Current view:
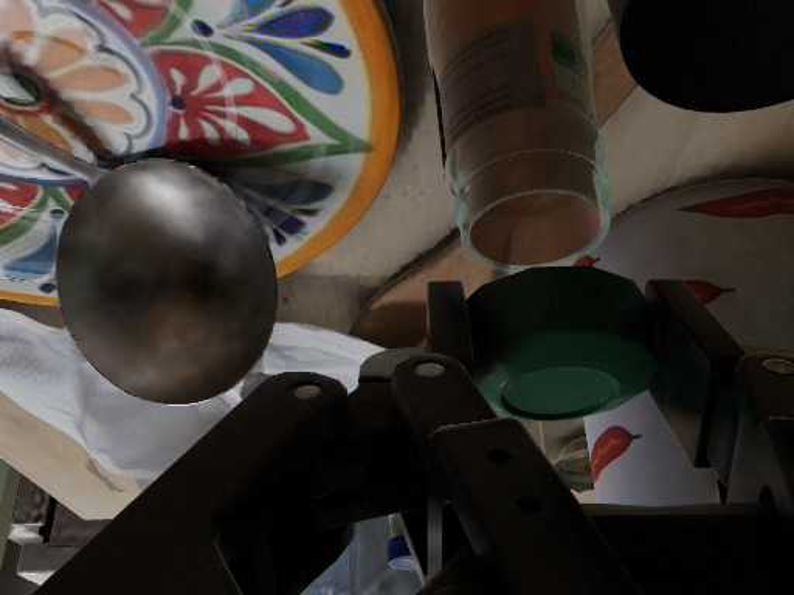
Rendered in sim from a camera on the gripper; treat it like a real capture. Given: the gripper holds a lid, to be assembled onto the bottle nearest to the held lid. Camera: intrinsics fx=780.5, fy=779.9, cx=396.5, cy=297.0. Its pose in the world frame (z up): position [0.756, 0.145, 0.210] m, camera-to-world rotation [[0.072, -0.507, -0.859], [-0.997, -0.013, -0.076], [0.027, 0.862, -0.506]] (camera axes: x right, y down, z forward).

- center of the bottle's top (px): [535, 234]
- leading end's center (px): [548, 320]
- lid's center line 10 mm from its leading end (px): [554, 362]
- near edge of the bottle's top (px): [529, 188]
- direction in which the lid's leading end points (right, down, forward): [-0.01, -0.83, 0.55]
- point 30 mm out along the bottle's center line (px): [551, 348]
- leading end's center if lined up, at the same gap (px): [549, 333]
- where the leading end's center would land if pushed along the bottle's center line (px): [534, 219]

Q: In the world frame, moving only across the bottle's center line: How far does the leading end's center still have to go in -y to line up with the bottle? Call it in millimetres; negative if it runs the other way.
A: 1.7

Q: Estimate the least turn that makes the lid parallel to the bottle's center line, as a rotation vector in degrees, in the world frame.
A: [1, -3, 0]

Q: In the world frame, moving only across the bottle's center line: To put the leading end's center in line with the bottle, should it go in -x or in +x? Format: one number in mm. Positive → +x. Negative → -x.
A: -5.7

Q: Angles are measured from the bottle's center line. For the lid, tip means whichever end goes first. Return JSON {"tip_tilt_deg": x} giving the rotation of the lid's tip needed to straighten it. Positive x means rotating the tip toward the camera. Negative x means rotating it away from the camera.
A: {"tip_tilt_deg": 3}

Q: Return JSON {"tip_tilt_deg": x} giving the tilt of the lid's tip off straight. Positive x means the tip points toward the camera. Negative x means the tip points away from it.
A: {"tip_tilt_deg": -3}

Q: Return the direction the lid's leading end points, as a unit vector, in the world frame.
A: [-0.05, -0.03, -1.00]

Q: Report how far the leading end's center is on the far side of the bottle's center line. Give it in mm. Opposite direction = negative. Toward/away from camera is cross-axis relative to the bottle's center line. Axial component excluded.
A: -6.0

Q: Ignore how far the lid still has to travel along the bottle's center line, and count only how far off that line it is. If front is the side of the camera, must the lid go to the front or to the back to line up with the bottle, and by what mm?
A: To the back, 6.0 mm.
